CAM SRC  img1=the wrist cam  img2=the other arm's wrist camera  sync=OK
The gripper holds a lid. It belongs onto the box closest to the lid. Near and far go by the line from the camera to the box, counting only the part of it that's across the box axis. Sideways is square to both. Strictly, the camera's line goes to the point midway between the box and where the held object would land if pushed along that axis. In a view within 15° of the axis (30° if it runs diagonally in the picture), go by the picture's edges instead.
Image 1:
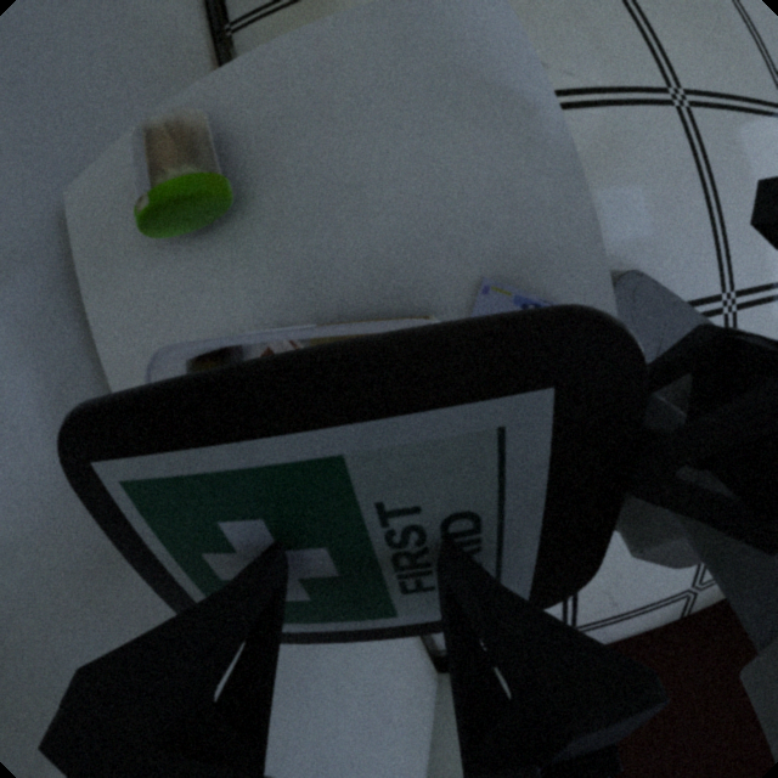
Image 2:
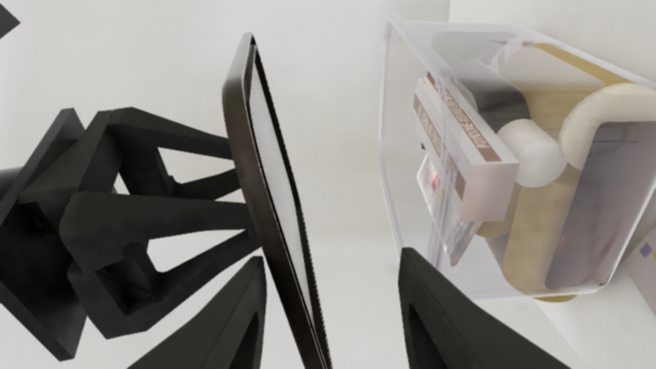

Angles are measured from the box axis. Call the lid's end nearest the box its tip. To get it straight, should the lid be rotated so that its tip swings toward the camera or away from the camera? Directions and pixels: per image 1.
Away from the camera
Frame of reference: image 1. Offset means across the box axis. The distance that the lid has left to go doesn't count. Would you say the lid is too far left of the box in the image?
No
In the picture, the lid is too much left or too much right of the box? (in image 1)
Too much right
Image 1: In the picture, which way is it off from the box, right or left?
right
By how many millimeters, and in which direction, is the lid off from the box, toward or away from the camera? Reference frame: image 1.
28.6 mm toward the camera
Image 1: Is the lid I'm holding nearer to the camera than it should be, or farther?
It's nearer than it should be.
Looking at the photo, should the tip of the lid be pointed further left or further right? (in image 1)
It should be pointed further right.
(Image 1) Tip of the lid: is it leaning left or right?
Left.
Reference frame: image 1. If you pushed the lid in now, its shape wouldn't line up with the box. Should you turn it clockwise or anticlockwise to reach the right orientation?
Turn it clockwise.
